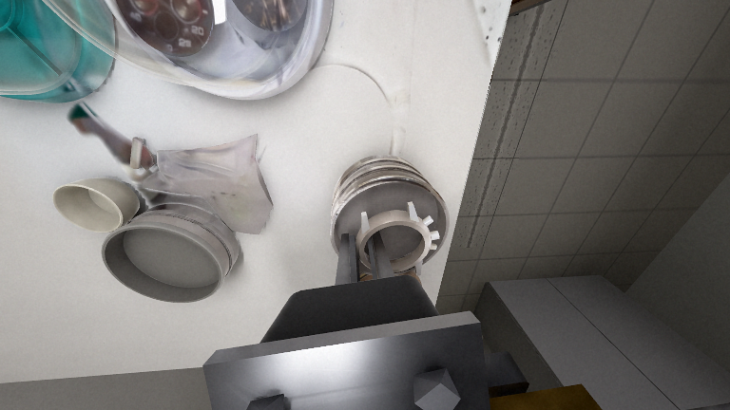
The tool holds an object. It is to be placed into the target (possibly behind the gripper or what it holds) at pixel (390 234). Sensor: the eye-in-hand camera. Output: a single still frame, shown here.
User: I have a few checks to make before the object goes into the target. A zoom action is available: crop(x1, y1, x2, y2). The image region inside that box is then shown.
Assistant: crop(280, 110, 500, 330)
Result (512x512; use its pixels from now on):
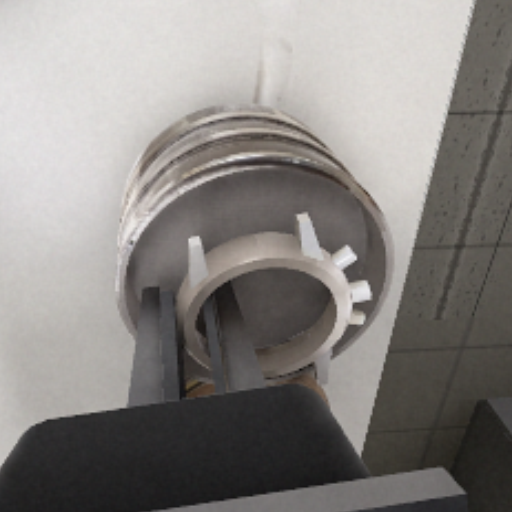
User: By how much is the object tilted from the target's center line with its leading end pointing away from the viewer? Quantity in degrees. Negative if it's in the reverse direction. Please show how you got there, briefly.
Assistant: If it were straight, the object would be seen about 39° from end-on
It's seen about 43° from end-on
Its back end leans 43 - 39 = 4° away from the viewer, so its leading end points toward the viewer
Final answer: -4
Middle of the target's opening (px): (256,288)
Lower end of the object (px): (259,297)
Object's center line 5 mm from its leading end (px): (263,311)
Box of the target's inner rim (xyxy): [124, 168, 386, 381]
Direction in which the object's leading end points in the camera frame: [-0.08, -0.55, 0.83]
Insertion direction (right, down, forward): [-0.08, -0.49, 0.87]
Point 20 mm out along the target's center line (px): (273,345)
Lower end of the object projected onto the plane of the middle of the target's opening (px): (257,289)
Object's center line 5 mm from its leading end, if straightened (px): (263,310)
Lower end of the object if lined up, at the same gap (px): (259,295)
